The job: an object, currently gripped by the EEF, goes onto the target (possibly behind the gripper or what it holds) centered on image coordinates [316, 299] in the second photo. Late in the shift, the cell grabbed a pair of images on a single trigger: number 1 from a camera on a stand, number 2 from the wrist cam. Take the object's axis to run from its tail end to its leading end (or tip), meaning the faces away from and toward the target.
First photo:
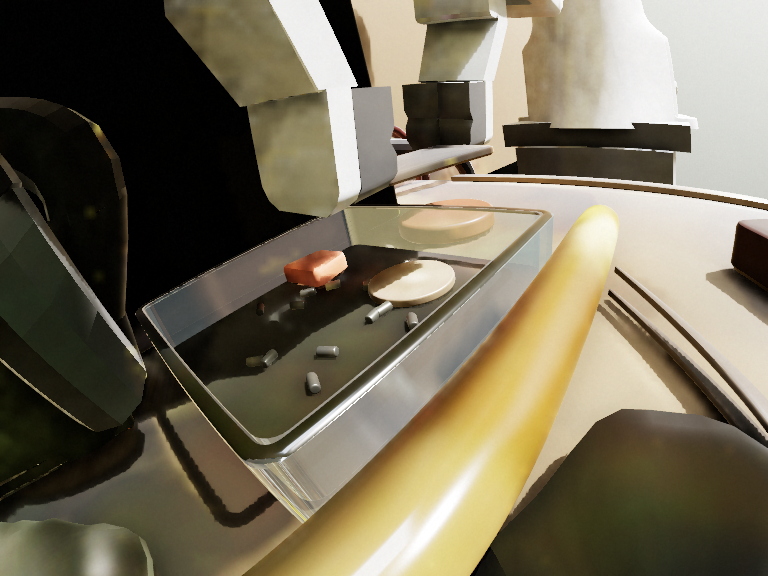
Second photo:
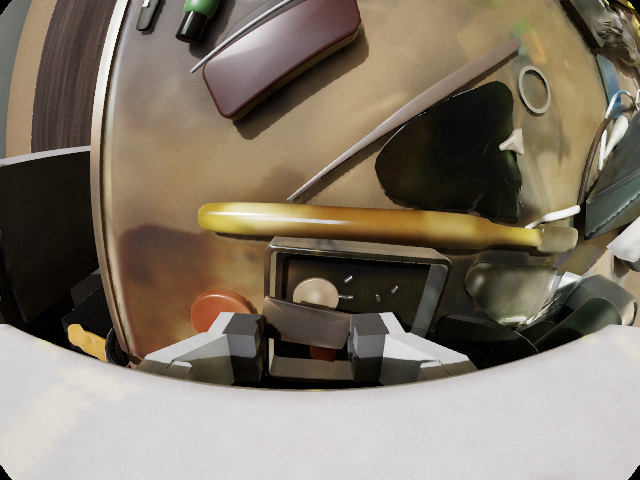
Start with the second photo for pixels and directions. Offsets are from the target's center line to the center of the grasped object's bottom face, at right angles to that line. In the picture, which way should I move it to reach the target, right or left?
right

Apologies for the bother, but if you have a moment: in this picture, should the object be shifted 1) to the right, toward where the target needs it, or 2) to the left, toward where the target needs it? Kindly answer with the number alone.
1

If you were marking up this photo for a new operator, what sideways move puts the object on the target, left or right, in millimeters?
Right, 3.7 mm

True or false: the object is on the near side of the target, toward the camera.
True

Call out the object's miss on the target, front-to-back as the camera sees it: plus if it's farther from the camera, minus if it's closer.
-5.7 mm

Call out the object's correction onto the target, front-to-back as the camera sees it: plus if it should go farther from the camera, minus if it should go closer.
+5.7 mm

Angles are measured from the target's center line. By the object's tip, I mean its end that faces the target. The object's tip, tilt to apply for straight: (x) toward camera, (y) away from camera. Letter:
x
